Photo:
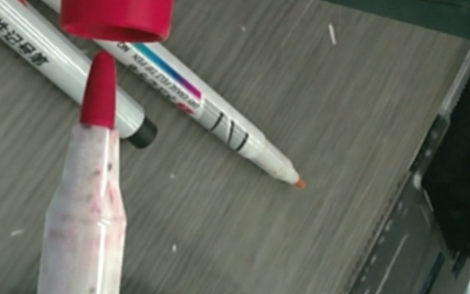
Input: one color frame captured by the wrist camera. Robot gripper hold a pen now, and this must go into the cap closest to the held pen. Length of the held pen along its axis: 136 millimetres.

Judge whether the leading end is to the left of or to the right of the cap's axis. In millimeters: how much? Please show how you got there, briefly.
Leading end at [104, 51], cap at [113, 34]
Gap along the axis ≈ 1.9 mm
Pushed straight in, it lands at [106, 30]
Its miss has a component of 7.3 px left
Scale that way ≈ 10.36 px/mm
Offset = 7.3 / 10.36 = 0.7 mm
So: 0.7 mm left
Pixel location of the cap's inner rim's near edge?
[114, 26]
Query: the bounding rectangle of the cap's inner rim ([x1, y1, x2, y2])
[67, 24, 159, 42]
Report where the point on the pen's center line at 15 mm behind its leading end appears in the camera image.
[87, 206]
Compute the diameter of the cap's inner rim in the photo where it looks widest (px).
93
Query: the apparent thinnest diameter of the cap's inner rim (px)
14
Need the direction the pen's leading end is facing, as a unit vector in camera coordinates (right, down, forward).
[0.12, -0.98, -0.17]
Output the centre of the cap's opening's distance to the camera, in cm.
6.0 cm
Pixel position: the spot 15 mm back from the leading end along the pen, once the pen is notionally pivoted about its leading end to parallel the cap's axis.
[90, 206]
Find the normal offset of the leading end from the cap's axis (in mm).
2.0
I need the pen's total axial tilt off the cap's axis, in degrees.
1
